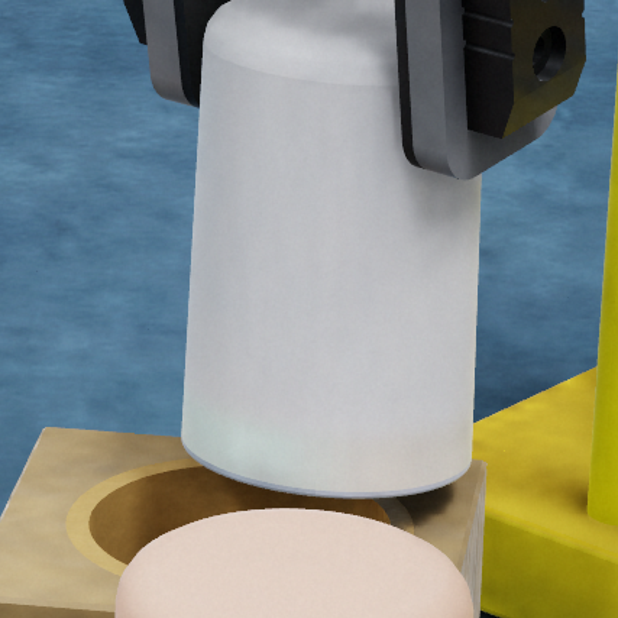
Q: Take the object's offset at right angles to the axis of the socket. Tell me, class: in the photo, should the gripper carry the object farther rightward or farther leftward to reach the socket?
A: It should carry it farther leftward.
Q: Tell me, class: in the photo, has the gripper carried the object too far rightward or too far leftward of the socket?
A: It has carried it too far rightward.
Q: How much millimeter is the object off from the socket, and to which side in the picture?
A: 10 mm to the right
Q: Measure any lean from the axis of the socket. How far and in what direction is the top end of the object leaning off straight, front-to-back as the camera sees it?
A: 4° away from the camera
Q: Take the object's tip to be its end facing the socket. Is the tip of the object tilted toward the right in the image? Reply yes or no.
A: no
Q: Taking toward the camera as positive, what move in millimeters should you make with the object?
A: 11 mm
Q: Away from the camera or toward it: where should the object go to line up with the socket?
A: Toward it
